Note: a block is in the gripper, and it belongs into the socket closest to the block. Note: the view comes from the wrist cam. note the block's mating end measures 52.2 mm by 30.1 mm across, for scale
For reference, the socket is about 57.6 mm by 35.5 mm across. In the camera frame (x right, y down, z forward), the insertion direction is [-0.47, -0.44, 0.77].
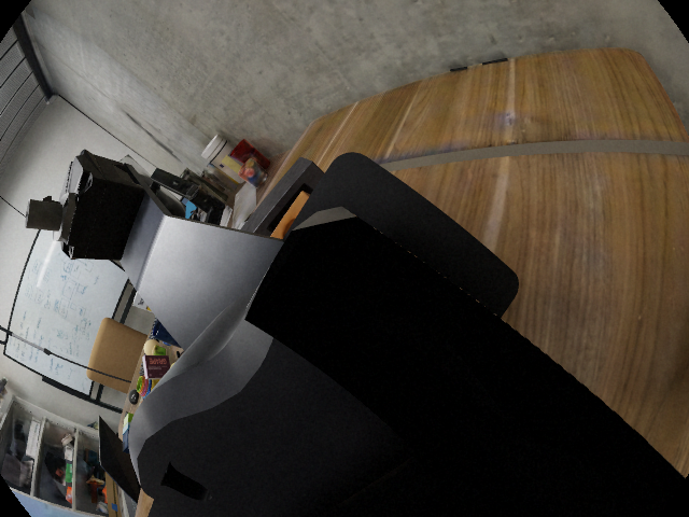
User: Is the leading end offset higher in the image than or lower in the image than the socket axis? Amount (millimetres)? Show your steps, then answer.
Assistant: Leading end at x=298, y=220, socket at x=298, y=215
Gap along the axis ≈ 22.4 mm
Pushed straight in, it lands at x=290, y=213
Its miss has a component of 3.6 px toward the top of the picture
Scale that way ≈ 0.99 px/mm
Offset = 3.6 / 0.99 = 3.6 mm
=> Higher, 3.6 mm
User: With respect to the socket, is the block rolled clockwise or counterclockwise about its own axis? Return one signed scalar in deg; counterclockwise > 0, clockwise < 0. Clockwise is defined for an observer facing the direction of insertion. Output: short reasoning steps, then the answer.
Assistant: Across its leading end, its midline runs from x=282, y=244 to x=316, y=196
Matched to the socket, that would run from x=279, y=242 to x=318, y=198
So it's rolled about 8° counterclockwise
=> 8
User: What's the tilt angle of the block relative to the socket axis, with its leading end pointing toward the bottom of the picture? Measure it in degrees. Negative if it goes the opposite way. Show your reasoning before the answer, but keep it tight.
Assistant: Leading end at x=298, y=220
10 mm back along its center line: x=302, y=225
If it were straight, that would be at x=302, y=224
The difference has a component of 1.0 px toward the bottom of the picture
At about 1.1 px/mm, that's 1.0 / 1.1 = 0.9 mm
Its tail end leans asin(0.9 / 10) = 5° that way, so its leading end points toward the top of the picture
=> -5
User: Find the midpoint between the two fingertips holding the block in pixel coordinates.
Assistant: x=336, y=275
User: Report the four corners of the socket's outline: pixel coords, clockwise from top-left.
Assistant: x=305, y=180, x=330, y=203, x=292, y=247, x=266, y=228
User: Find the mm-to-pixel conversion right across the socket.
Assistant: 1.0
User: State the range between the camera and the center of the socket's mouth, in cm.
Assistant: 26.8 cm
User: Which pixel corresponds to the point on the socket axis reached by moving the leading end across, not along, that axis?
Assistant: x=307, y=223
